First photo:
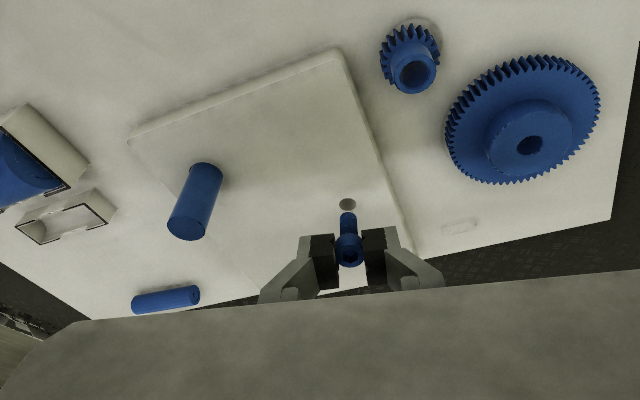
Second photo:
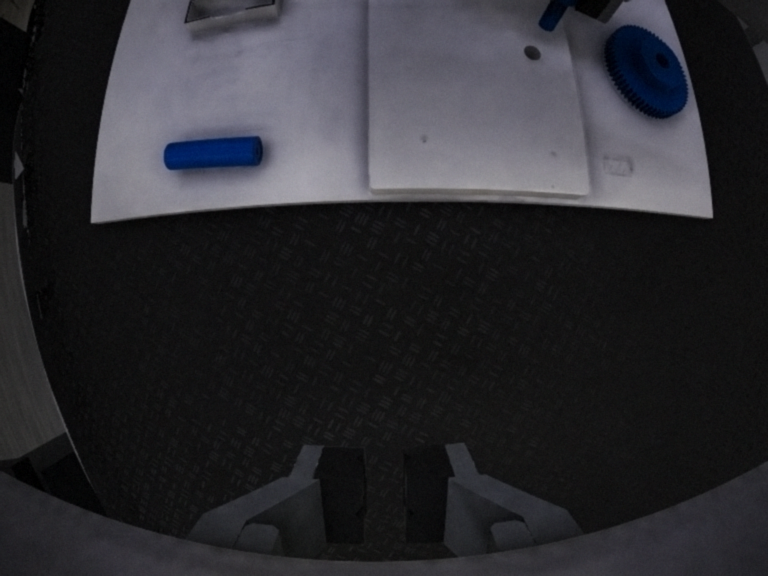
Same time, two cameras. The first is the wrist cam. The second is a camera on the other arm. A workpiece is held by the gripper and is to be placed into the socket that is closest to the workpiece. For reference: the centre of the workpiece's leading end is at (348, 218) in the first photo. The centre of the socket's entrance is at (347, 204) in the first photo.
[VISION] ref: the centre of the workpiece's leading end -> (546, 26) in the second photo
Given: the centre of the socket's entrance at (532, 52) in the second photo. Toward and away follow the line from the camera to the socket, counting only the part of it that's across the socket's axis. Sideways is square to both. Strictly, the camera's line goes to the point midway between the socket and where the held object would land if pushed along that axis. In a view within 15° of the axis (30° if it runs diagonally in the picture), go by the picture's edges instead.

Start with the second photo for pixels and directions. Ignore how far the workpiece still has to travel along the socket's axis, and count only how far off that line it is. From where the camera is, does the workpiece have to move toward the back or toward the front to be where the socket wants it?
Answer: front

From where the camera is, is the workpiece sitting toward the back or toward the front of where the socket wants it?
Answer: back

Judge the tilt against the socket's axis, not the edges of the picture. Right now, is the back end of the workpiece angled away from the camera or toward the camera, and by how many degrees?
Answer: Away from the camera, 11 degrees

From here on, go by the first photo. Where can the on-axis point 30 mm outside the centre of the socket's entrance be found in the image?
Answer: (349, 249)

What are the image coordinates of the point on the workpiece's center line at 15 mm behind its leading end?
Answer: (349, 237)

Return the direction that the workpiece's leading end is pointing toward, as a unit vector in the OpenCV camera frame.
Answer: [0.04, -0.52, 0.85]

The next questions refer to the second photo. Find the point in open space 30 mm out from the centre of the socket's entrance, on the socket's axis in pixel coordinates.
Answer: (555, 21)

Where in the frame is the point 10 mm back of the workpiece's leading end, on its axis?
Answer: (554, 12)

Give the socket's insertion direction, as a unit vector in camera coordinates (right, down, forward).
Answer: [0.00, -0.06, 1.00]

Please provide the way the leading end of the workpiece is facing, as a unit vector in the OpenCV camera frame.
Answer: [-0.06, 0.13, 0.99]

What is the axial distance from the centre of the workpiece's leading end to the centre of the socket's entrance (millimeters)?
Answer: 16.5

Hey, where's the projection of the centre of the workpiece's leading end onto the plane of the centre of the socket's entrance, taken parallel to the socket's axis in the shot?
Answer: (534, 43)

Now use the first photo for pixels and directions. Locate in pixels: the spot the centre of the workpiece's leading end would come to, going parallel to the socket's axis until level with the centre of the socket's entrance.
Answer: (347, 194)
